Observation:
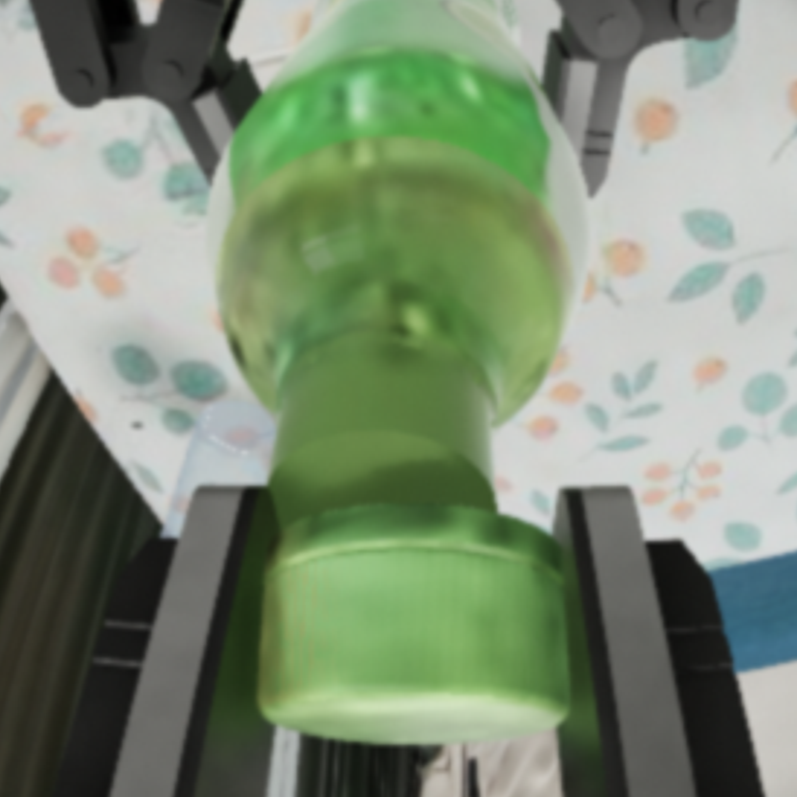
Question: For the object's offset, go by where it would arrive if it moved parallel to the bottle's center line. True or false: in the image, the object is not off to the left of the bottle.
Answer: True
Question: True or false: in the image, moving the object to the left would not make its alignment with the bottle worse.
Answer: True
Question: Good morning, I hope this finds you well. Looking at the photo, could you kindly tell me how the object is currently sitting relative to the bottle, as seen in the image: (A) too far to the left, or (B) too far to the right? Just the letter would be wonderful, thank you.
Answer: B
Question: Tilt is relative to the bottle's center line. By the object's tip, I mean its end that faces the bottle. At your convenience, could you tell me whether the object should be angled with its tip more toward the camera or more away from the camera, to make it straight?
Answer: Away
